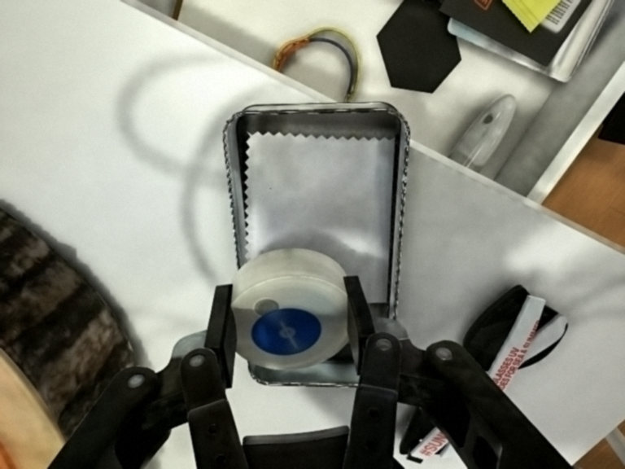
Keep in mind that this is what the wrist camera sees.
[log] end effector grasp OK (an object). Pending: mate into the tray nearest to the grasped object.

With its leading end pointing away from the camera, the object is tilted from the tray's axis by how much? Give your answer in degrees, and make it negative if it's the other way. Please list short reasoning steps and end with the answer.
Leading end at (289, 295)
20 mm back along its center line: (292, 327)
If it were straight, that would be at (284, 321)
The difference has a component of 5.4 px farther from the camera
At about 1.93 px/mm, that's 5.4 / 1.93 = 2.8 mm
Its rear end leans asin(2.8 / 20) = 8° that way, so its leading end points closer to the camera
Final answer: -8
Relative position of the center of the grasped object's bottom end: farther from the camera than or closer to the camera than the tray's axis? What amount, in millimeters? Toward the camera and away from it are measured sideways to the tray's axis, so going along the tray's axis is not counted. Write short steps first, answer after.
Leading end at (289, 295), tray at (317, 270)
Gap along the axis ≈ 13.7 mm
Pushed straight in, it lands at (292, 280)
Its miss has a component of 13.9 px farther from the camera
Scale that way ≈ 1.76 px/mm
Offset = 13.9 / 1.76 = 7.9 mm
Final answer: Farther, 7.9 mm
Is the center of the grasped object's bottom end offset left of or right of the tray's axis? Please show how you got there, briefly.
Leading end at (289, 295), tray at (317, 270)
Gap along the axis ≈ 13.7 mm
Pushed straight in, it lands at (292, 280)
Its miss has a component of 22.9 px left
Scale that way ≈ 2.03 px/mm
Offset = 22.9 / 2.03 = 11.3 mm
Final answer: Left
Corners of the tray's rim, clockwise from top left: (222, 114), (408, 111), (388, 387), (252, 383)
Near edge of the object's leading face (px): (297, 246)
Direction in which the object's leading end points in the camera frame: [-0.10, -0.55, 0.83]
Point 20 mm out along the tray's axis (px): (315, 292)
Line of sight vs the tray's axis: 29°
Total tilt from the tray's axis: 13°
